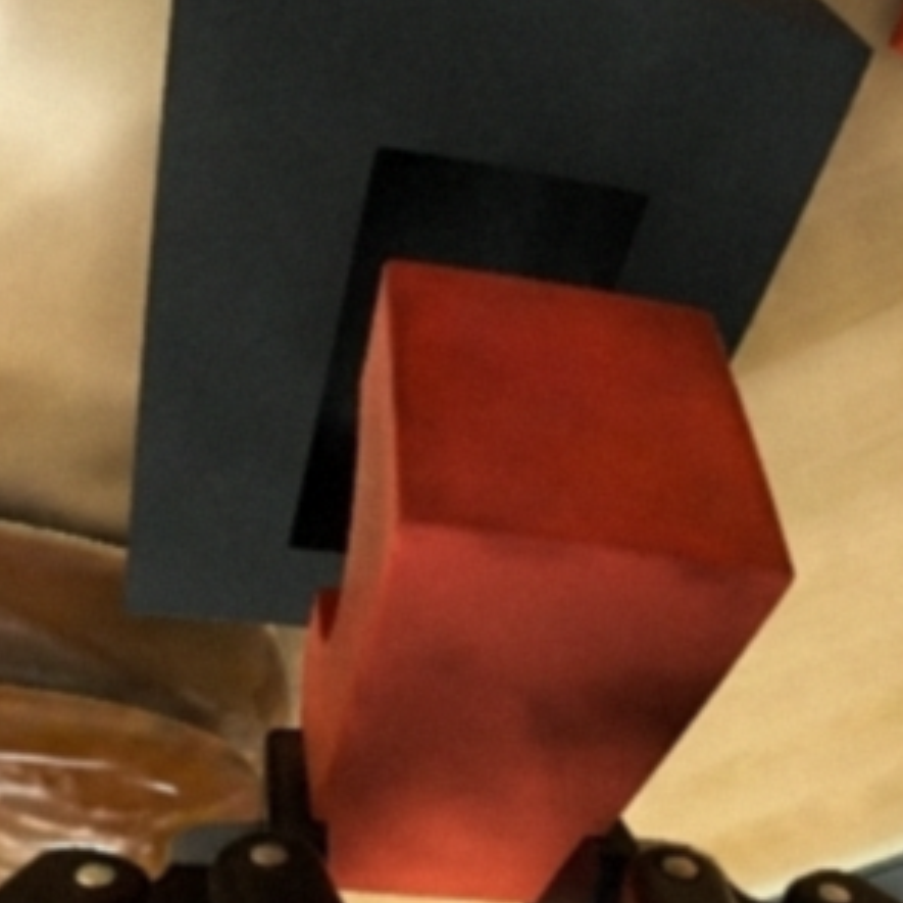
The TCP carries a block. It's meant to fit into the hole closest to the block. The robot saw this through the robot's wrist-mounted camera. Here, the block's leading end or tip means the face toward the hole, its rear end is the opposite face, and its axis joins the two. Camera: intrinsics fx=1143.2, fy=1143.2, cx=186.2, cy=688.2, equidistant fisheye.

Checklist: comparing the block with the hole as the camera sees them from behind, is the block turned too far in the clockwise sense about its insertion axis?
No
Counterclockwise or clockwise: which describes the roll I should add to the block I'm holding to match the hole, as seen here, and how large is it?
Clockwise, 3°.
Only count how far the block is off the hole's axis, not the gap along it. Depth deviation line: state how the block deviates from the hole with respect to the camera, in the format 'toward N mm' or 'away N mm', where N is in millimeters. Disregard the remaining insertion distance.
toward 3 mm
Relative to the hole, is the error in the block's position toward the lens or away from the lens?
Toward the lens
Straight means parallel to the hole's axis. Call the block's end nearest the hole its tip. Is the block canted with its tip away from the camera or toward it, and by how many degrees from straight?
Tip toward the camera, 2°
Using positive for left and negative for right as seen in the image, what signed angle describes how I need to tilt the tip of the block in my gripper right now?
4°
